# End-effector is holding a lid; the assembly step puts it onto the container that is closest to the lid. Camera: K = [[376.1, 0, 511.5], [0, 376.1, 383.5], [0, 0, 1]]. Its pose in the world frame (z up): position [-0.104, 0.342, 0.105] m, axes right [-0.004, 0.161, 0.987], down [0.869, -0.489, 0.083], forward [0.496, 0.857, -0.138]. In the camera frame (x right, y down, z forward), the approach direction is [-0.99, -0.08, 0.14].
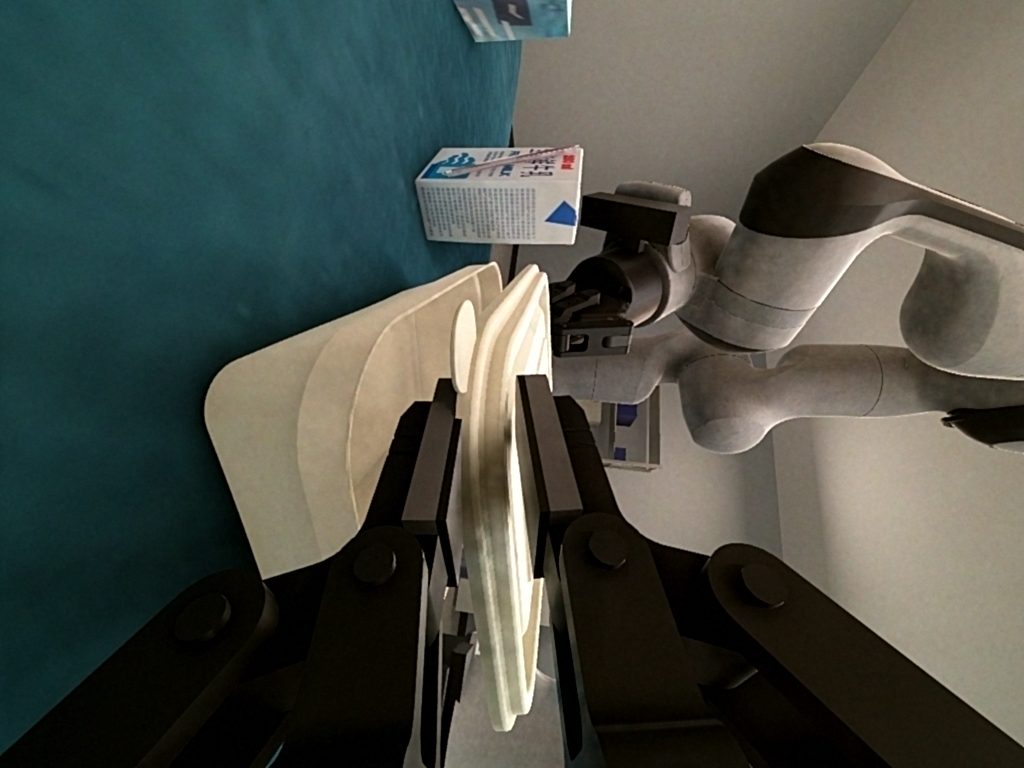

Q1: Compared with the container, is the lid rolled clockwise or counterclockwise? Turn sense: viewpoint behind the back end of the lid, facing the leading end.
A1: clockwise
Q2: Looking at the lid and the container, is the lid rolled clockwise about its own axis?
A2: yes
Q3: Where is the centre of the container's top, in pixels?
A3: (466, 419)
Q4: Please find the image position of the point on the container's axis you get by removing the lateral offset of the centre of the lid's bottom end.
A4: (524, 424)
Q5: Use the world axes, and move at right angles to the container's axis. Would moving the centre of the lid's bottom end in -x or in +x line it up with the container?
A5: +x
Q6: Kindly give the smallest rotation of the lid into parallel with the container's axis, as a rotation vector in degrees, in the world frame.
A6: [2, 5, 0]
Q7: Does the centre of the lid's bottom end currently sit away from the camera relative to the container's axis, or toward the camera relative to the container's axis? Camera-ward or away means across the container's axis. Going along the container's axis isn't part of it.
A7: toward
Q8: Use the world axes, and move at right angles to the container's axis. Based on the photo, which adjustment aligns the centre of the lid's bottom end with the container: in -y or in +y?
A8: +y
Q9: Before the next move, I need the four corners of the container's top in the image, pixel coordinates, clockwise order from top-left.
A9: (319, 356), (502, 254), (501, 433), (397, 730)
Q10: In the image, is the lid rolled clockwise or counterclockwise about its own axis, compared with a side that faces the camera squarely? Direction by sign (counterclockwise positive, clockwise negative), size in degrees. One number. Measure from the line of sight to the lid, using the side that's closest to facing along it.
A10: 28
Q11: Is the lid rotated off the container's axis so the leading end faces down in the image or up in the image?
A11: down
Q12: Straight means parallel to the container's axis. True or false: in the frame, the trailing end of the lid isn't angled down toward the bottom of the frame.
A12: True
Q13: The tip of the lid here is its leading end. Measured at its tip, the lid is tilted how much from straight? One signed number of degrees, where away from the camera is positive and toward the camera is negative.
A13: +2°
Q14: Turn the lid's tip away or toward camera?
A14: toward
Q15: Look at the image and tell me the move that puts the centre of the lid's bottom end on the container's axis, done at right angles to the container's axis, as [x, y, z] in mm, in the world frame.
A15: [4.2, 6.5, 0.0]
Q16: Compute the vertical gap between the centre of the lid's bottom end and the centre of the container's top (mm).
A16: 28.4 mm
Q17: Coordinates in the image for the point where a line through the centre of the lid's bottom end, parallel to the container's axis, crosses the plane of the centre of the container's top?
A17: (462, 419)
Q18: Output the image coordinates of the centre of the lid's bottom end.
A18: (522, 425)
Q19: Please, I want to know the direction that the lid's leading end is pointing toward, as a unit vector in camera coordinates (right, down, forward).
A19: [-0.99, 0.01, 0.16]
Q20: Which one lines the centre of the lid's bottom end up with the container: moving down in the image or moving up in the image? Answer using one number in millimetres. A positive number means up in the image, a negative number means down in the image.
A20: 0.4
